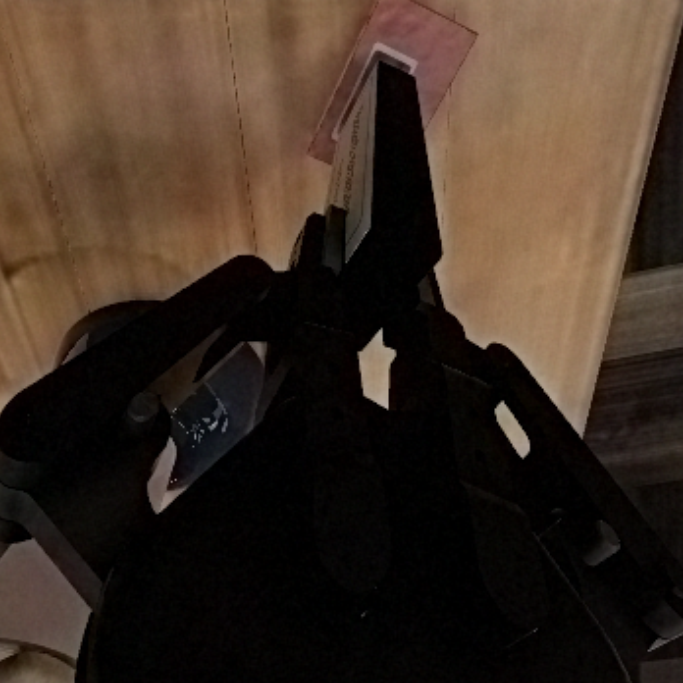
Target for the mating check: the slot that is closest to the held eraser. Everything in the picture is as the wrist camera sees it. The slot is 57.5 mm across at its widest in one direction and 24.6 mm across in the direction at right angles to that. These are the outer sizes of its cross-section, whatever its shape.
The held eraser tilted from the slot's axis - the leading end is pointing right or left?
right

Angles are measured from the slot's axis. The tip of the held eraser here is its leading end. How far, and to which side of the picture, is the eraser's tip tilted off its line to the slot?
3.9° to the right

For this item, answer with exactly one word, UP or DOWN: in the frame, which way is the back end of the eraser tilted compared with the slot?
DOWN

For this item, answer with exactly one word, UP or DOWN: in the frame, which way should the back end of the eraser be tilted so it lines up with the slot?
UP

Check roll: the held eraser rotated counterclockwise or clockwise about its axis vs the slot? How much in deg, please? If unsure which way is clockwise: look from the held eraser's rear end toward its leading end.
0.3 deg counterclockwise

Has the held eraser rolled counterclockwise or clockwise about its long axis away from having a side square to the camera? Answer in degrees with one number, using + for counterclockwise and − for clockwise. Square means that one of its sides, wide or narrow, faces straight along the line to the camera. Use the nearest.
-23.7

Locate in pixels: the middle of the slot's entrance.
(372, 101)

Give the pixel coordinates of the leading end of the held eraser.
(374, 109)

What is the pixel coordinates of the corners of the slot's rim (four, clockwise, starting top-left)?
(375, 48), (412, 66), (370, 148), (335, 133)

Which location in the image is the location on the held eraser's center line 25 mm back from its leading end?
(373, 129)

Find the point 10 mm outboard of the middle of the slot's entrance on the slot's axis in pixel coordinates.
(373, 104)

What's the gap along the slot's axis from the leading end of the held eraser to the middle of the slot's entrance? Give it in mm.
Can't tell exactly when looking along the axis: about 9 to 36 mm. A look from the side would settle it.

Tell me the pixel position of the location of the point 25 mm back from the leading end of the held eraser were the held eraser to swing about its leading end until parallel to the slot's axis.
(377, 119)

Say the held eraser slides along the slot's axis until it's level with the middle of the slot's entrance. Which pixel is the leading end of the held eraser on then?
(373, 103)
